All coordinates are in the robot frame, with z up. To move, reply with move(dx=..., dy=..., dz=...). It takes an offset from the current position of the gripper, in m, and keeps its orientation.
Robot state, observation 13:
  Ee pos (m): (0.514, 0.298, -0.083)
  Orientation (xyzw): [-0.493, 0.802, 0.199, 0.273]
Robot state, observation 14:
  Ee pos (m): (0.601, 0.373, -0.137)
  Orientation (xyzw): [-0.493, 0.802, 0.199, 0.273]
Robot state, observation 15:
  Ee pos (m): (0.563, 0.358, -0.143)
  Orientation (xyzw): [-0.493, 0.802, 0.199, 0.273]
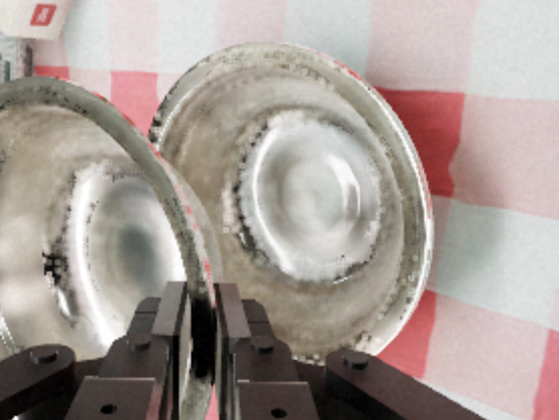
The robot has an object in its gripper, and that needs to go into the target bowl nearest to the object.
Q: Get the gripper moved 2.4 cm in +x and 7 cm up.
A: move(dx=0.024, dy=0.000, dz=0.070)

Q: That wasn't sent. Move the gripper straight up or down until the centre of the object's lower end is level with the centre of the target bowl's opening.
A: move(dx=0.000, dy=0.000, dz=-0.036)

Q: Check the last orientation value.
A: [-0.493, 0.802, 0.199, 0.273]

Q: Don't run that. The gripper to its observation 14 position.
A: move(dx=0.038, dy=0.015, dz=0.006)
